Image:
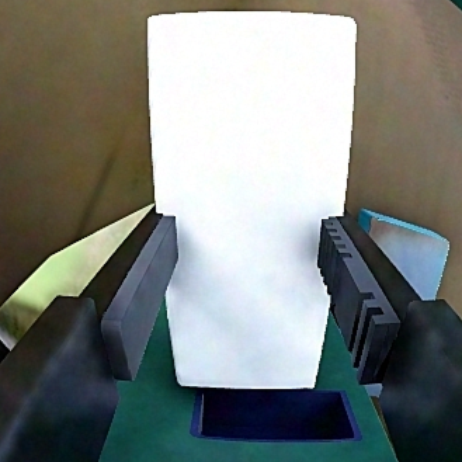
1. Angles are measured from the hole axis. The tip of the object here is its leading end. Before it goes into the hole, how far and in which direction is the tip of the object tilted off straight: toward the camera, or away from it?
8° away from the camera
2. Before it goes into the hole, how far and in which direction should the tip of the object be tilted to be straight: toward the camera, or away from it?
8° toward the camera
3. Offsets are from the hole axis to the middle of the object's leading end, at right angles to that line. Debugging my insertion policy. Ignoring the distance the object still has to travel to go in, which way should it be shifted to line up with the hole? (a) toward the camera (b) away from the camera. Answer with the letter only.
a
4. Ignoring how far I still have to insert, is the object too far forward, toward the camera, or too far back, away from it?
It's too far back.
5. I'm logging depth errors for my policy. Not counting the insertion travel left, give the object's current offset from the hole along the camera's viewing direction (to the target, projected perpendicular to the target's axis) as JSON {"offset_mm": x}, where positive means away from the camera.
{"offset_mm": 11.0}
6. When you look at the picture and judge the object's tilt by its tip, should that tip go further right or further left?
The tip should go further left.
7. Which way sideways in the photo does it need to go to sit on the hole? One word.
right
